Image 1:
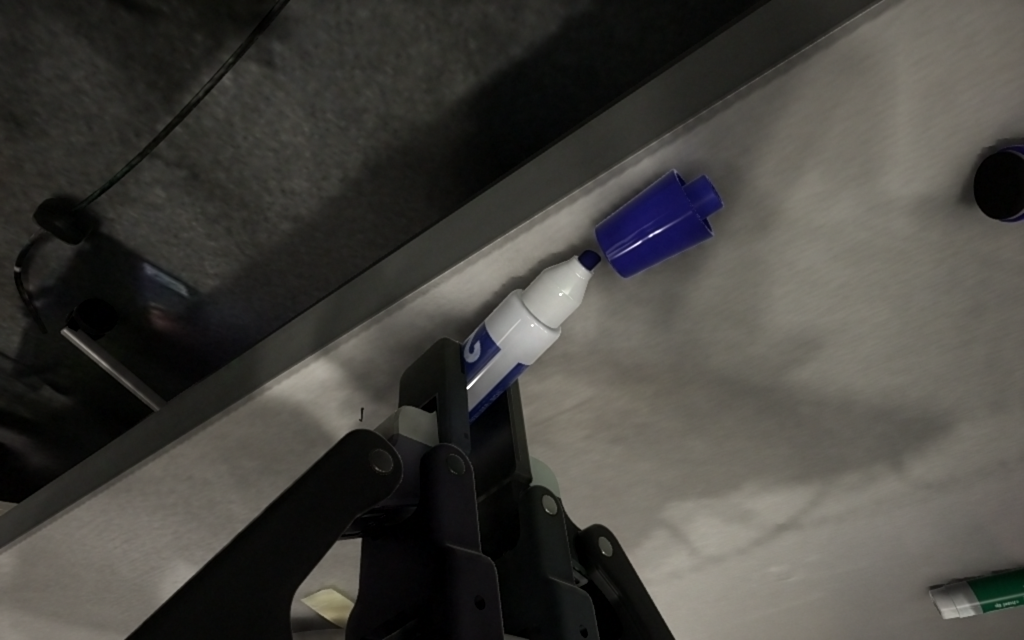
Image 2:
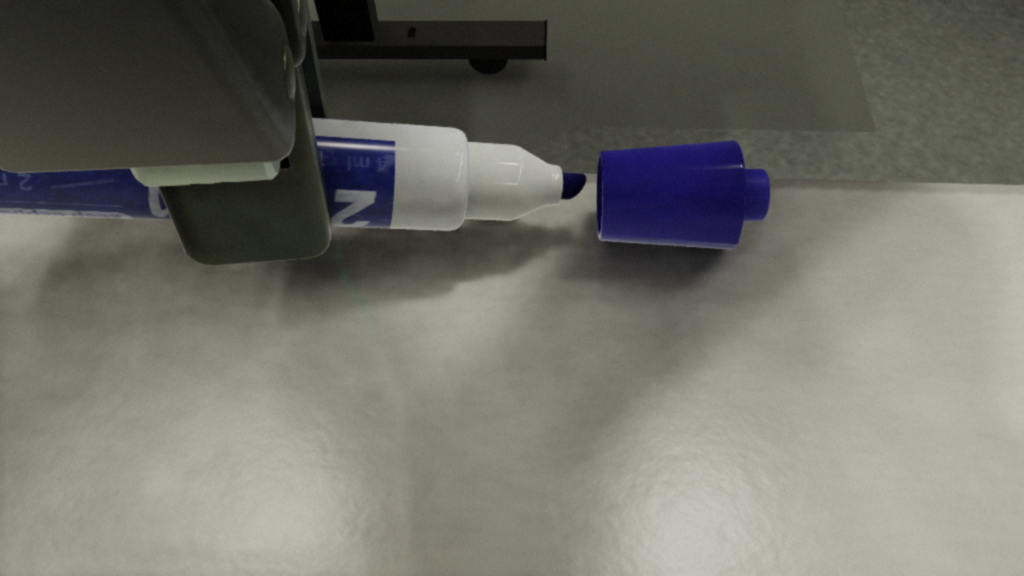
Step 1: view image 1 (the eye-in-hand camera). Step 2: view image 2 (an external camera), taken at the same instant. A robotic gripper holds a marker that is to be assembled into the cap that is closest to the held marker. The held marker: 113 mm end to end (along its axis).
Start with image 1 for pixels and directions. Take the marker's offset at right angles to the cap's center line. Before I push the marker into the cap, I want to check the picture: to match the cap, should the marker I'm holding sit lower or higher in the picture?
lower
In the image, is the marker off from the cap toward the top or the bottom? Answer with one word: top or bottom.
top
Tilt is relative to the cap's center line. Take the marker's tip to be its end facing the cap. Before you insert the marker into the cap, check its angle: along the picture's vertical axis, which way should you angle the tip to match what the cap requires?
Down
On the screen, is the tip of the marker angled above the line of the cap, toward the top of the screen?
Yes
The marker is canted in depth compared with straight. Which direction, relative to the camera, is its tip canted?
Away from the camera
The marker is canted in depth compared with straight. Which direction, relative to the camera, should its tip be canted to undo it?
Toward the camera
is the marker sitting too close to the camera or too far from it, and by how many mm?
too close to the camera, 2.3 mm
